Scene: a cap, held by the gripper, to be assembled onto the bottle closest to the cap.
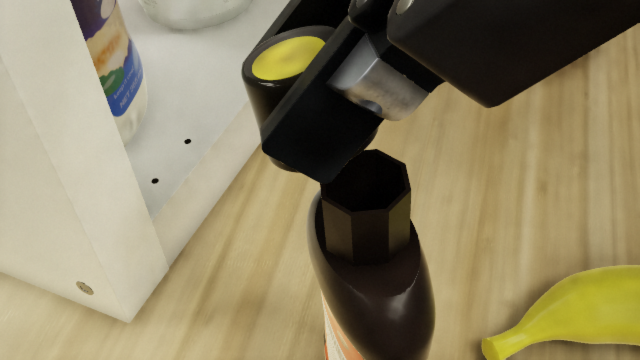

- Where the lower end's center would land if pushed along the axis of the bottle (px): [325, 166]
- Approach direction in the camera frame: [0.07, 0.69, 0.72]
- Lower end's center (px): [322, 135]

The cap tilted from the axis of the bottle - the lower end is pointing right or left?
Right

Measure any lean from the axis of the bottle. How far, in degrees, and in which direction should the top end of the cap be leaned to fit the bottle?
13° to the right
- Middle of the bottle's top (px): [364, 181]
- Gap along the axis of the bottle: 12 mm
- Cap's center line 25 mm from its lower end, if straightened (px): [316, 60]

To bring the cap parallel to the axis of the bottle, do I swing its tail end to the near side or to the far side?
Near side

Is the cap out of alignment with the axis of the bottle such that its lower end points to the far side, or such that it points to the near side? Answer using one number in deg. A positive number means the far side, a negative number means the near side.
-8

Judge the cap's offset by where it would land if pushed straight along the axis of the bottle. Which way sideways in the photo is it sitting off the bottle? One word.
left

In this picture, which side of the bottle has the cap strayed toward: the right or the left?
It has strayed toward the left.
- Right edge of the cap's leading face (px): [379, 120]

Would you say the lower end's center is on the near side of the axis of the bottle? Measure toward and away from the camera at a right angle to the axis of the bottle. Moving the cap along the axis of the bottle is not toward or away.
No

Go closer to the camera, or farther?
Closer.
